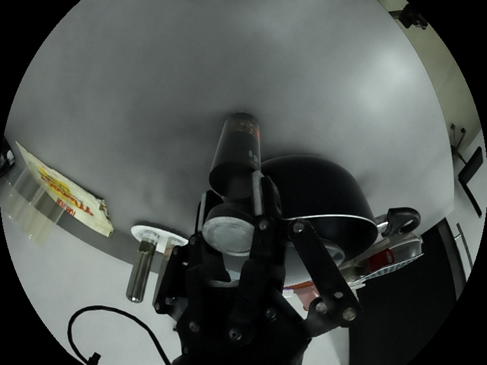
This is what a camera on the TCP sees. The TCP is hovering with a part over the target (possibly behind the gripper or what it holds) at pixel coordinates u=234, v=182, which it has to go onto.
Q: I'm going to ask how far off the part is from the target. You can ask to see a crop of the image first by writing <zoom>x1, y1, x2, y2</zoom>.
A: <zoom>170, 150, 290, 270</zoom>
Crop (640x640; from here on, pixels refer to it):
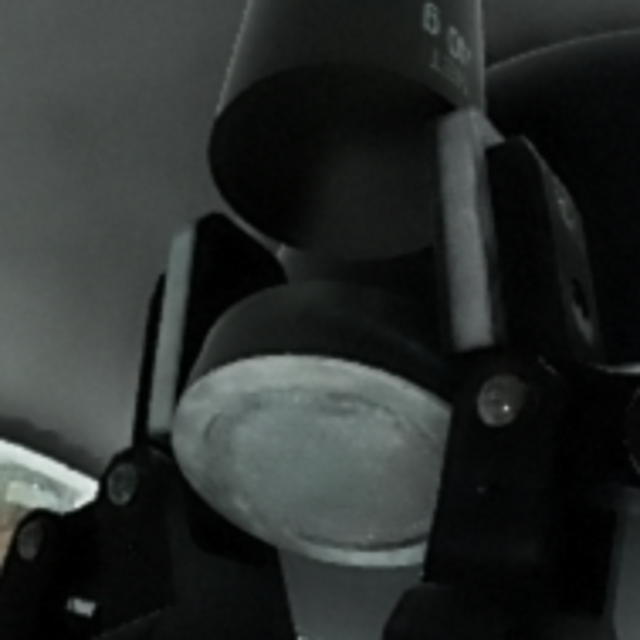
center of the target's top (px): (343,171)
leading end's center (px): (352,400)
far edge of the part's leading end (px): (337,487)
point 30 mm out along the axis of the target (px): (321,350)
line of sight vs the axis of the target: 47°
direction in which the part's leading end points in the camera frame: [0.17, -0.56, 0.81]
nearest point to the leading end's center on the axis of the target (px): (319,363)
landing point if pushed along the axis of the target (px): (370,213)
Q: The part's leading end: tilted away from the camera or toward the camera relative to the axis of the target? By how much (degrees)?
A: away, 11°
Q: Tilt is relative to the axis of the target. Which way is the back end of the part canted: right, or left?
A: It's canted left.
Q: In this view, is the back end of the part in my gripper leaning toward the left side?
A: Yes
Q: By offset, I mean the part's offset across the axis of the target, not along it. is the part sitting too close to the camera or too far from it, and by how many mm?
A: too far from the camera, 9 mm
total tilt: 14°
